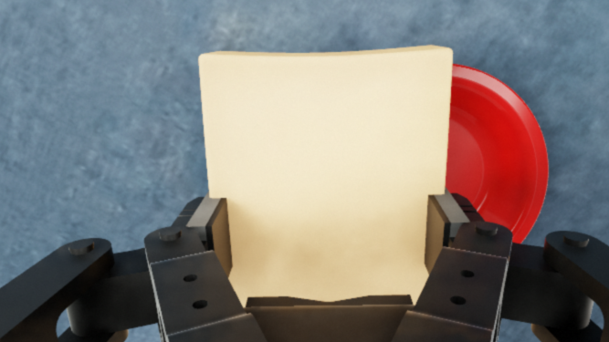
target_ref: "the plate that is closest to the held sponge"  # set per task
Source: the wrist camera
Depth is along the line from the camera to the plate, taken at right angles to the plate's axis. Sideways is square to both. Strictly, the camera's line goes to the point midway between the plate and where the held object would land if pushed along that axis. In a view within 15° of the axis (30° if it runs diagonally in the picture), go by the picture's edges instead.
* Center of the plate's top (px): [428, 186]
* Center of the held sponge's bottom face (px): [326, 203]
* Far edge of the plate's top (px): [459, 285]
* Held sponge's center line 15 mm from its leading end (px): [327, 220]
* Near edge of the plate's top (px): [390, 70]
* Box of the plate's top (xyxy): [307, 62, 548, 291]
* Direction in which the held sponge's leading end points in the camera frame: [0.00, -0.32, 0.95]
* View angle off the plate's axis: 23.0 degrees
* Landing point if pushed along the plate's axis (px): [325, 177]

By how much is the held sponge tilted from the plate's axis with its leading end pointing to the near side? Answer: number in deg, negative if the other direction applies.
-1.0

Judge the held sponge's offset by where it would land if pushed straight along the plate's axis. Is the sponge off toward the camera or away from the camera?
toward the camera

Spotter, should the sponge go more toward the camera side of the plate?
No

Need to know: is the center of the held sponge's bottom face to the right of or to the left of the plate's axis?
Left
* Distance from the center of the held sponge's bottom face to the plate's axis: 42 mm
